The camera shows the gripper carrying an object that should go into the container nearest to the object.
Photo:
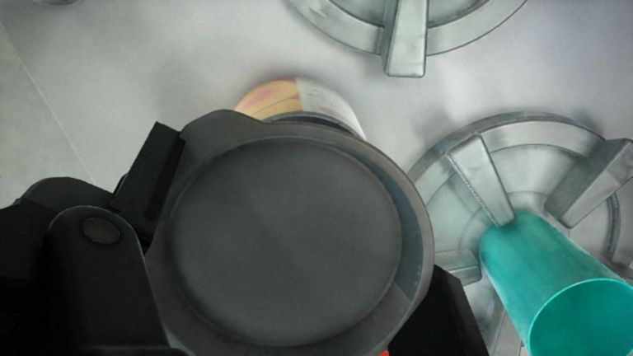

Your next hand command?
Move the object 6.3 mm right and 22.7 mm away from the camera. Then guide it straight in.
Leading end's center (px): (285, 247)
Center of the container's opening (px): (300, 193)
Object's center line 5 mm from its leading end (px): (285, 258)
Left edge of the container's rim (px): (219, 204)
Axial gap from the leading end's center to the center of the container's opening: 79.8 mm
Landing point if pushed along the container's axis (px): (275, 139)
